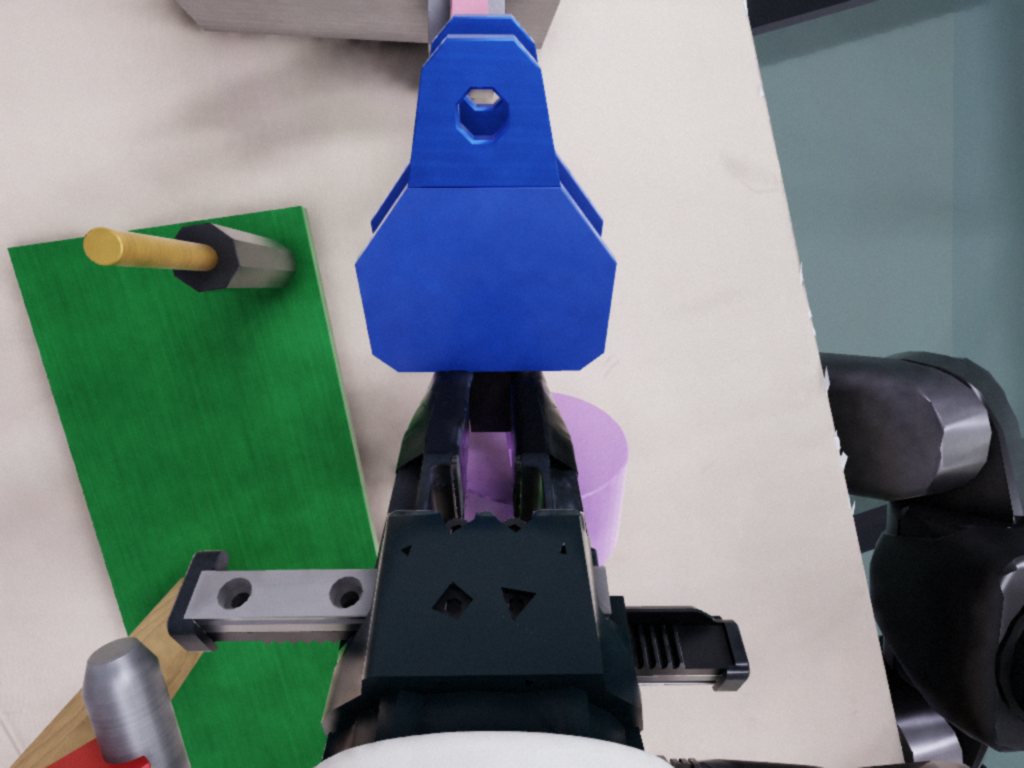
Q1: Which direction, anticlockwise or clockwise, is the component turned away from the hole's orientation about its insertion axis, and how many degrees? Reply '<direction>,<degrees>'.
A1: clockwise,4.6
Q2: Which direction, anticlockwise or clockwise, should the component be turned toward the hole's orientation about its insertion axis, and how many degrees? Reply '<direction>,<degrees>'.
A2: anticlockwise,4.6
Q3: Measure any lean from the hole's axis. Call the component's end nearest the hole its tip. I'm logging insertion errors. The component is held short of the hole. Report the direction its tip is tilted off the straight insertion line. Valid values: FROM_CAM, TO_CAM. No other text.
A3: FROM_CAM
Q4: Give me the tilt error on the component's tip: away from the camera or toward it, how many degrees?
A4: Away from the camera, 11.0°
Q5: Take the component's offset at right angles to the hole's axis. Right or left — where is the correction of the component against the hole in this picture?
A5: Right
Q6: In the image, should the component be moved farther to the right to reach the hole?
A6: Yes
